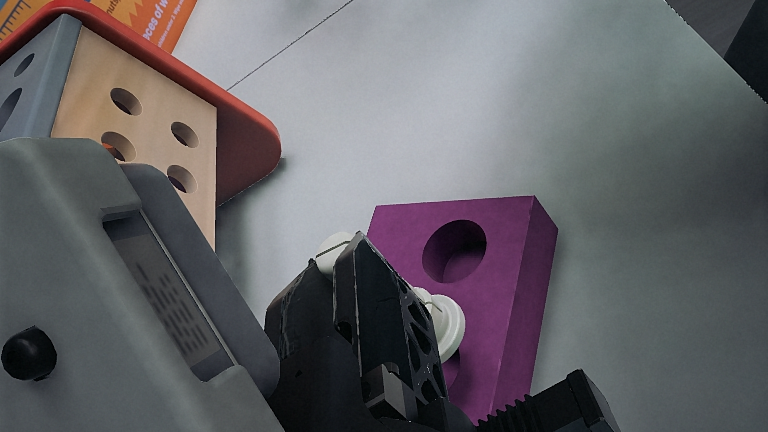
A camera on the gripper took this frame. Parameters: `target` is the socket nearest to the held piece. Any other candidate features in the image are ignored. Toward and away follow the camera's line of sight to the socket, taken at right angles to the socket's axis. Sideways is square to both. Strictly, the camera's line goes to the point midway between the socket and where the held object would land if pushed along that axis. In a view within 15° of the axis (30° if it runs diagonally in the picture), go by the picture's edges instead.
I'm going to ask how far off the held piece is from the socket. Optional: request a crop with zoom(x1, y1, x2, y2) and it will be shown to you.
zoom(280, 72, 640, 432)
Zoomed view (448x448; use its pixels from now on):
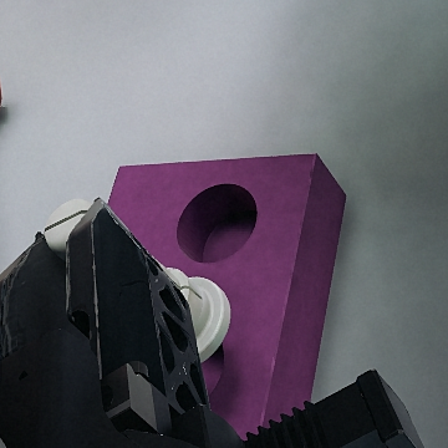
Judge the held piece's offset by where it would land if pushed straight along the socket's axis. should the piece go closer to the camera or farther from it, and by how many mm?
farther from the camera, 12.2 mm
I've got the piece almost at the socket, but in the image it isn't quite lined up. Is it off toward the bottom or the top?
top
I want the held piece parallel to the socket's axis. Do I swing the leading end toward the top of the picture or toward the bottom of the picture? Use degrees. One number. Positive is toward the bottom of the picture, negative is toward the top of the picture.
-1
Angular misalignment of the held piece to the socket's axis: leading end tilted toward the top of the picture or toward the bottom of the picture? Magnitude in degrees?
1° down
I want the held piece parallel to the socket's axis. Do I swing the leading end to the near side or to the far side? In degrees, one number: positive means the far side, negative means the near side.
7
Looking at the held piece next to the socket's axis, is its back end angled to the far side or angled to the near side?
Far side
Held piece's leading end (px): (192, 327)
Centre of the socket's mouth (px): (180, 364)
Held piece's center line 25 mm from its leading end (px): (141, 285)
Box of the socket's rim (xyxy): [138, 318, 223, 412]
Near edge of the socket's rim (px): (213, 389)
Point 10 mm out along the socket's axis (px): (164, 353)
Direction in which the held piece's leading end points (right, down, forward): [0.59, 0.56, 0.58]
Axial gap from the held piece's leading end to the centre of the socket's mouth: 22.3 mm
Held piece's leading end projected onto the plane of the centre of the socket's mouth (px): (226, 354)
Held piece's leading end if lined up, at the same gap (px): (143, 338)
